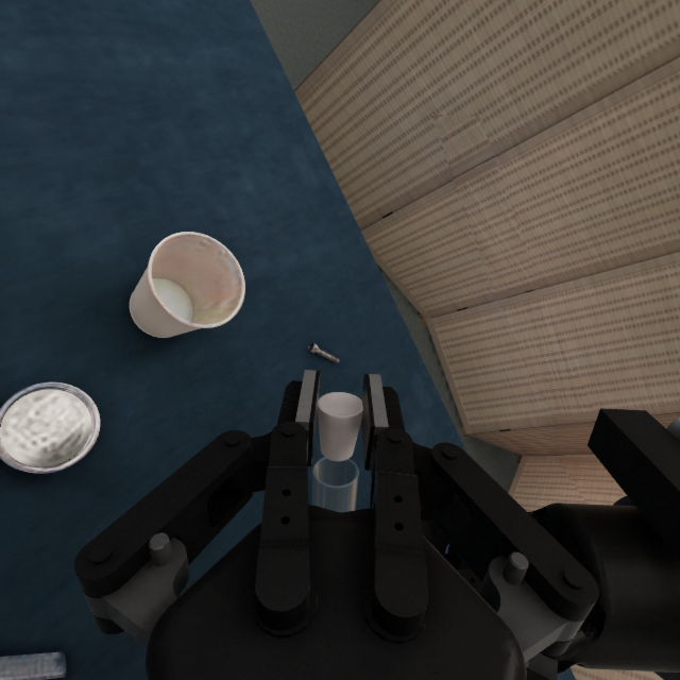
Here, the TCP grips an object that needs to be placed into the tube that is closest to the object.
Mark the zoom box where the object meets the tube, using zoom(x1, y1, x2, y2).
zoom(270, 390, 390, 510)
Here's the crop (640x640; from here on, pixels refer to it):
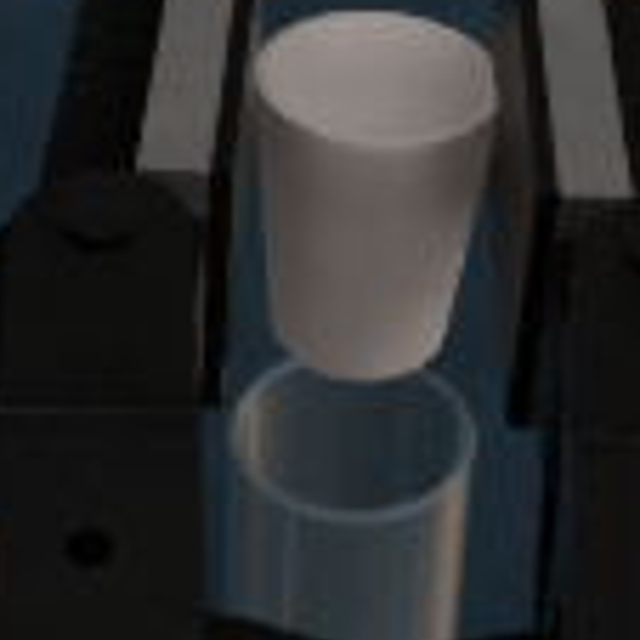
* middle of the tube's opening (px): [352, 426]
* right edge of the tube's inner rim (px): [461, 433]
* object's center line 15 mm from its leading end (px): [369, 185]
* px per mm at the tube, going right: 11.7
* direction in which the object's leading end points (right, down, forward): [-0.07, 0.91, 0.41]
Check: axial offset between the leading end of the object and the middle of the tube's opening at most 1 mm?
no
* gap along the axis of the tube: 5.2 mm
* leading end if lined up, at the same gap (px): [355, 379]
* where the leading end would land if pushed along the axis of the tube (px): [354, 375]
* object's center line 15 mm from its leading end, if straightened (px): [365, 186]
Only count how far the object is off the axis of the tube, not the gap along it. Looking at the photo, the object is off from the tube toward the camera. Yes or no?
No
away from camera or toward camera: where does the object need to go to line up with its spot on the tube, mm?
toward camera, 6.6 mm
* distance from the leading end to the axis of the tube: 6.6 mm
